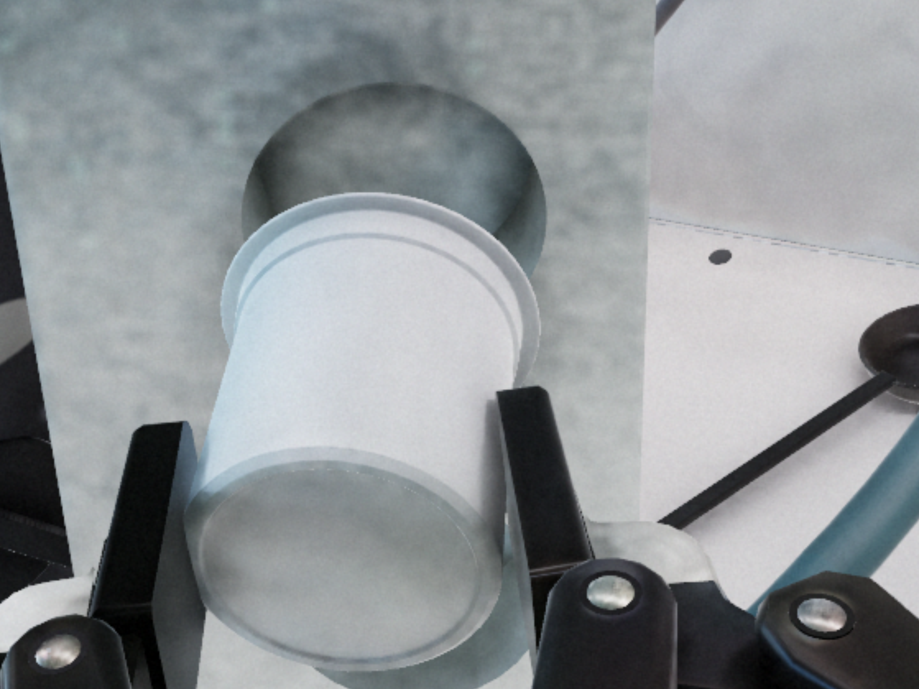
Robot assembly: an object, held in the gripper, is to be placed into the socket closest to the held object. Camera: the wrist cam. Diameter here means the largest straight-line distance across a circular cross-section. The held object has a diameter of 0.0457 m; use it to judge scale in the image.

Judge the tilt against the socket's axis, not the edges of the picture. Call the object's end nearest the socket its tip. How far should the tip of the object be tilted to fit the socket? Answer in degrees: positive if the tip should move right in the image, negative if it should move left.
-6°

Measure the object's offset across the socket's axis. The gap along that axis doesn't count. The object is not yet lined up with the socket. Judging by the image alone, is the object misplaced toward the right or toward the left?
Toward the left

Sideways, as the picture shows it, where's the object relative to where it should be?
Too far left

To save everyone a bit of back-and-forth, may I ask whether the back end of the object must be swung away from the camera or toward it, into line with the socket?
Toward

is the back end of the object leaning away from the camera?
yes

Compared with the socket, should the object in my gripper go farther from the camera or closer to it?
It should go closer to the camera.

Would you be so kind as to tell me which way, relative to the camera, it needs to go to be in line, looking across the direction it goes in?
Toward the camera
